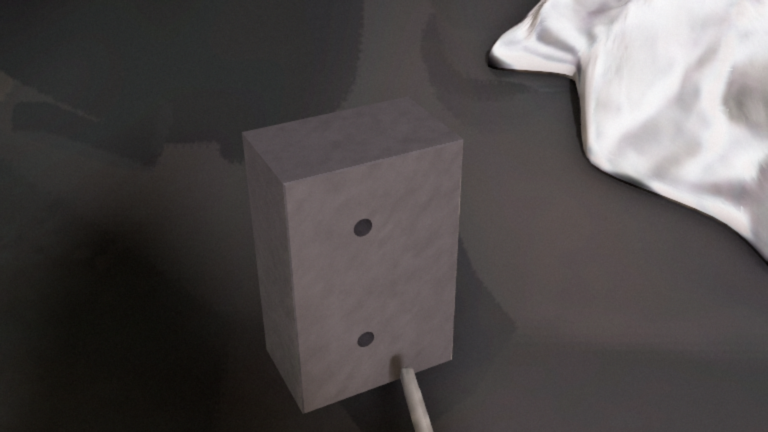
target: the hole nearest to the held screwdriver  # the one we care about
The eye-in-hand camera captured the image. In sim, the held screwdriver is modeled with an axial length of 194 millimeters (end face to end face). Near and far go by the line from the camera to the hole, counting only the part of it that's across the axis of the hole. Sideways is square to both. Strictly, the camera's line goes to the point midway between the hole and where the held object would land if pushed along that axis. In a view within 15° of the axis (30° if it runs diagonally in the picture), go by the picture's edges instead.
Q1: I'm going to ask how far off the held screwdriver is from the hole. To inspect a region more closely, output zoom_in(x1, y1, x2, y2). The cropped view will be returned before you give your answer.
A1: zoom_in(350, 292, 490, 432)
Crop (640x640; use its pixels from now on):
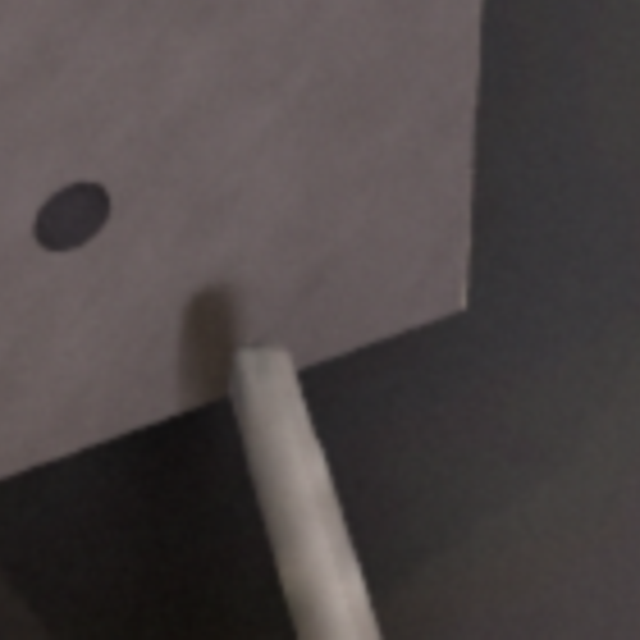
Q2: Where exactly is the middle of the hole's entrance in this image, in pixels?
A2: (72, 216)
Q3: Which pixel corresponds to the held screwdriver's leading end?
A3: (253, 356)
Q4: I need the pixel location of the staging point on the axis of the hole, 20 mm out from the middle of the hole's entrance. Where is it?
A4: (211, 406)
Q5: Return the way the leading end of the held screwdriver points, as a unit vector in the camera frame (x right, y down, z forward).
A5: [-0.18, -0.51, 0.84]
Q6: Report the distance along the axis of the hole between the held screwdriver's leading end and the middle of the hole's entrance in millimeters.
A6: 18.2 mm
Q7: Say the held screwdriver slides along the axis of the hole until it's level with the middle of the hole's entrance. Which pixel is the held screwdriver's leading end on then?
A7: (126, 187)
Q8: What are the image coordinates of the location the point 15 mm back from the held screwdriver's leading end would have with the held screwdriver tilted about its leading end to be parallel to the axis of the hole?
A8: (371, 511)
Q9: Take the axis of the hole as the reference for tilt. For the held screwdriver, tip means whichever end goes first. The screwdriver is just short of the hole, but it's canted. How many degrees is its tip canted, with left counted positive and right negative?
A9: -13.9°
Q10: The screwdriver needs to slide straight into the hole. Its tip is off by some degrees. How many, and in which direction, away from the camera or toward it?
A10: 8.4 degrees, away from the camera.
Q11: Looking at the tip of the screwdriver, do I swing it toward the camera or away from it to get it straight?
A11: Toward
